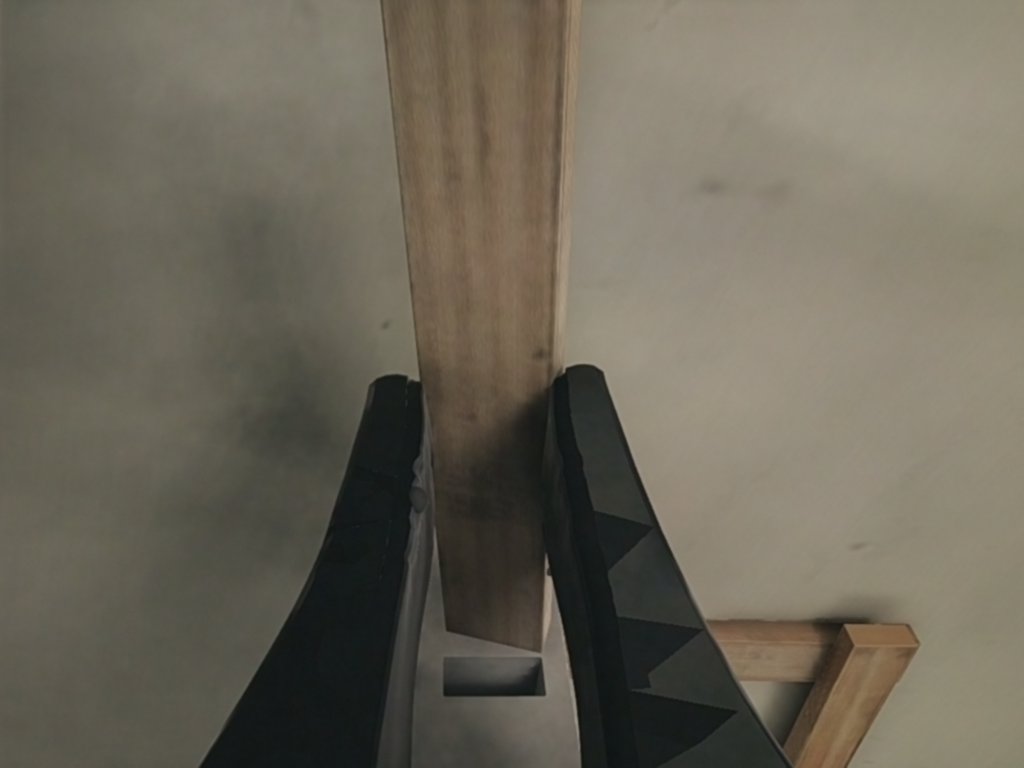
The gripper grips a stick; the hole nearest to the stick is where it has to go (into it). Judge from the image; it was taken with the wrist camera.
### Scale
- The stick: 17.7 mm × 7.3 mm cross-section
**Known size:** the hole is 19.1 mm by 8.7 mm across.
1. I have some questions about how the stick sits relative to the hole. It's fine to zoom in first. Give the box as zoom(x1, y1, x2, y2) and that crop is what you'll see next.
zoom(210, 170, 780, 740)
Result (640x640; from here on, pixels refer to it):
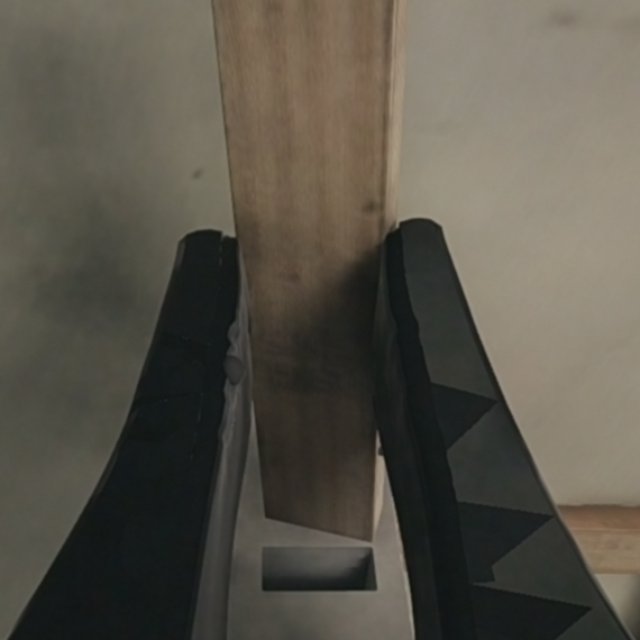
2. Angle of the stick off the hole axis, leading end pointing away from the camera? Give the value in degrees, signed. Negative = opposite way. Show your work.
If it were straight, the stick would be seen about 40° from end-on
It's seen about 32° from end-on
Its tail end leans 40 - 32 = 8° nearer to the camera, so its leading end points further from the camera
So: 8
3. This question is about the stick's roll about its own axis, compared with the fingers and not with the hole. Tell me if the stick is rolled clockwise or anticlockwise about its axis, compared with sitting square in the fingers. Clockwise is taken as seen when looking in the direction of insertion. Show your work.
Across its leading end, its midline runs from [271, 500] to [378, 524]
Square in the fingers, that would run from [268, 513] to [379, 510]
So it's rolled about 16° clockwise
So: Clockwise
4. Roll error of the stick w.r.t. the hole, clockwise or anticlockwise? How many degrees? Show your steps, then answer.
Across its leading end, its midline runs from [271, 500] to [378, 524]
Matched to the hole, that would run from [268, 515] to [379, 508]
So it's rolled about 18° clockwise
So: Clockwise, 18°
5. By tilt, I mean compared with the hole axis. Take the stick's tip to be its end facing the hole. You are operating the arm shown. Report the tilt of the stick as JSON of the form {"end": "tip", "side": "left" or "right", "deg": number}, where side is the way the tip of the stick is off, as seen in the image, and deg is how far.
{"end": "tip", "side": "right", "deg": 5}
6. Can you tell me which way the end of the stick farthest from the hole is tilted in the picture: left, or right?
Left
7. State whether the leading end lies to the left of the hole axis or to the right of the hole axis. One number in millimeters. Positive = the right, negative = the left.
-0.4
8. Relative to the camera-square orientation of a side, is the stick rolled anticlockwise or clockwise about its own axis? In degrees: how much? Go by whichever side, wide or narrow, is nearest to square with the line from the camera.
Clockwise, 16°
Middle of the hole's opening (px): [318, 568]
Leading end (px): [323, 511]
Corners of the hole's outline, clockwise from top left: [261, 546], [372, 546], [377, 591], [261, 591]
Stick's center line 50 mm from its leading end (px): [318, 288]
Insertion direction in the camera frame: [-0.10, 0.83, 0.55]
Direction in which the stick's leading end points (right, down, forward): [0.00, 0.75, 0.66]
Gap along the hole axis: 14.3 mm
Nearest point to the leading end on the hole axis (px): [326, 512]
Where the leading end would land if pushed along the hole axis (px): [316, 568]
